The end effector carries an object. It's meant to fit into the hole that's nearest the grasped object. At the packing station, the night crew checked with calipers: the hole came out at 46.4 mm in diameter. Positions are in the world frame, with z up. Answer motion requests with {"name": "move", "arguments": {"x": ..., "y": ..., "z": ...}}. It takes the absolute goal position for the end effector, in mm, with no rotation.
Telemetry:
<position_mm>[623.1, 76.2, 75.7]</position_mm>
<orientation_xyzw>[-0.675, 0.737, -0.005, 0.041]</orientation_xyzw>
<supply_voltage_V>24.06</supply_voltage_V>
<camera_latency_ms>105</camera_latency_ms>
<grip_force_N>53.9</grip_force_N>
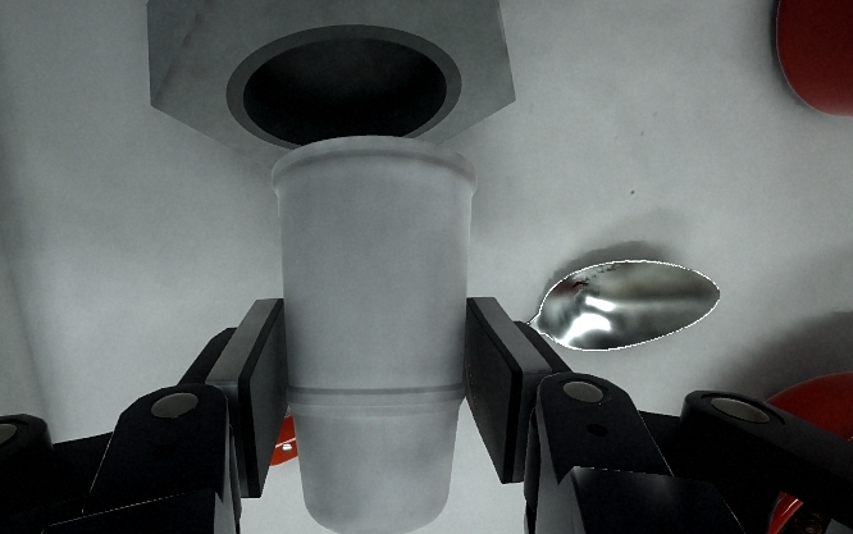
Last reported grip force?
53.9 N
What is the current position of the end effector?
[623.1, 76.2, 75.7]
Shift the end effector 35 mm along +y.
{"name": "move", "arguments": {"x": 623.1, "y": 111.2, "z": 75.7}}
